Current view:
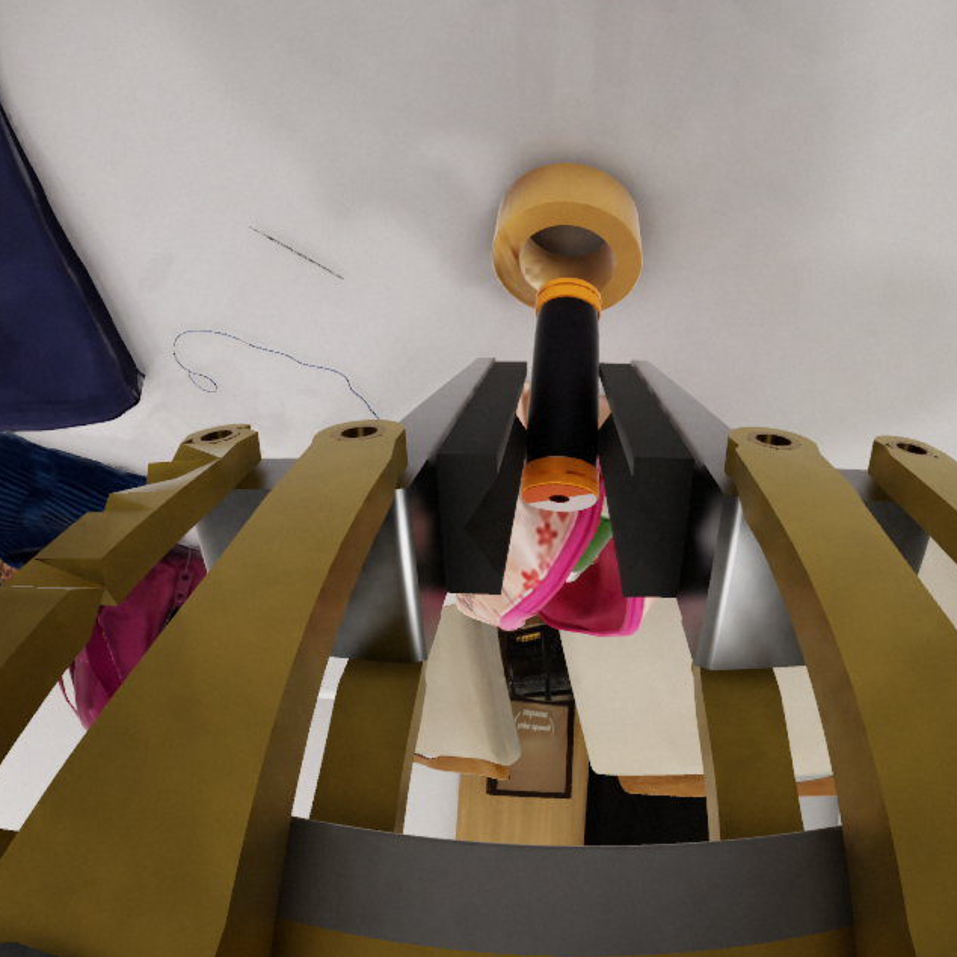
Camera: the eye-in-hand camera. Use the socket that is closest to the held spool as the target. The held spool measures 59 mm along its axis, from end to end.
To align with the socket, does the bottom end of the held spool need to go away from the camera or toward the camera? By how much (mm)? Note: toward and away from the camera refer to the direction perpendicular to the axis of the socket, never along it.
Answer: Toward, 0.5 mm
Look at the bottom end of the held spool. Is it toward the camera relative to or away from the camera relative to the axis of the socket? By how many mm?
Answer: Away, 0.5 mm
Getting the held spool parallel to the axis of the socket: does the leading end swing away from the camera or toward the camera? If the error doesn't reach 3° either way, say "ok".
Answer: Away
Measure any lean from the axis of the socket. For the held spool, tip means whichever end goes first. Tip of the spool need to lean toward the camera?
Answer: No
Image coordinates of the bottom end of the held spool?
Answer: (568, 298)
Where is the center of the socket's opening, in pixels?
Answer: (567, 263)
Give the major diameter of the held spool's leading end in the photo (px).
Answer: 65 px
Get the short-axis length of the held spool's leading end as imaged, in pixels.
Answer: 42 px
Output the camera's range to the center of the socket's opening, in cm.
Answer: 16.7 cm
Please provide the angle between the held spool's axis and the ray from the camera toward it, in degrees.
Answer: 49°
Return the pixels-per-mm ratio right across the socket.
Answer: 3.5
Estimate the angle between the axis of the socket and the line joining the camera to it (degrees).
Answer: 41°
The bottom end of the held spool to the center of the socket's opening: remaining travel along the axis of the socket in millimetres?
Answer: 14.1 mm
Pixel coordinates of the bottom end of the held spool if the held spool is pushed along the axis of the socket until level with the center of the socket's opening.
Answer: (569, 264)
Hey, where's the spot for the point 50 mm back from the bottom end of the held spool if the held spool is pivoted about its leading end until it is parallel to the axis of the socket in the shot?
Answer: (562, 456)
